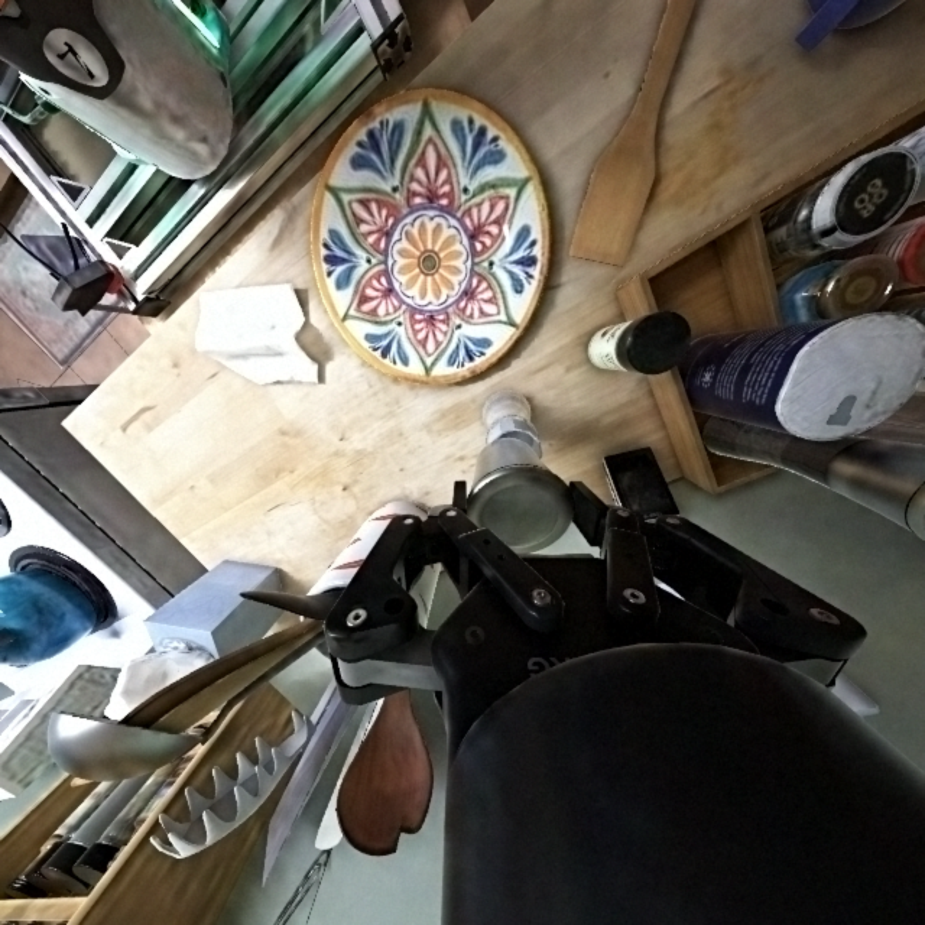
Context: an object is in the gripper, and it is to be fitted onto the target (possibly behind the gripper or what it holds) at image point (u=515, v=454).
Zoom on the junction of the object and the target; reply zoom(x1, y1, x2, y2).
zoom(420, 360, 580, 520)
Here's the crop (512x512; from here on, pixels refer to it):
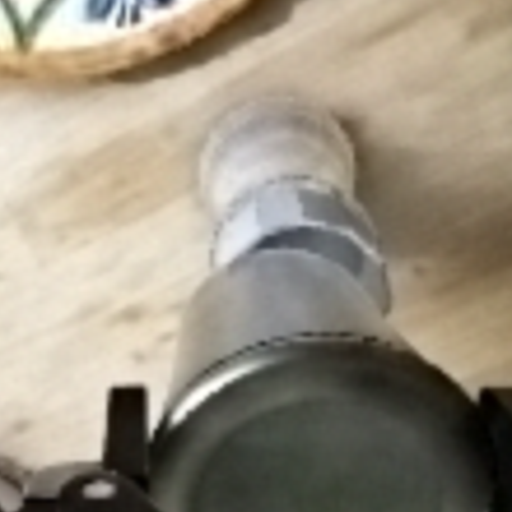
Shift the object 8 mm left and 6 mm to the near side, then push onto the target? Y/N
No. That move goes the wrong way. Tilt the object's rear end 3 degrees left and 9 degrees to the near side, pivoting on its leading end. Move the object 8 mm right and 6 mm to the near side. Then push it straight on.
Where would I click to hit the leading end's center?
(275,337)
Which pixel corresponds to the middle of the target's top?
(304,303)
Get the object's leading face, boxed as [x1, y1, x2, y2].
[177, 247, 373, 417]
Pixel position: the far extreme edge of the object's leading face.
(288,416)
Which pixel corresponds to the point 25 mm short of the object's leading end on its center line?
(289,392)
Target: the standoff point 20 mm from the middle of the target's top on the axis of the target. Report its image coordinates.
(311,332)
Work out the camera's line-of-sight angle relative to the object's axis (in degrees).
30 degrees
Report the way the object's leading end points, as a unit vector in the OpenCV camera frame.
[0.02, -0.48, 0.88]
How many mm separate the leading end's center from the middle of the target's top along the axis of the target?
Unclear from this far: probably 0 to 13 mm. A closer look would help.
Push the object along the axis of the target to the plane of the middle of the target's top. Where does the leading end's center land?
(274,330)
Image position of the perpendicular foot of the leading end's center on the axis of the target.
(305,309)
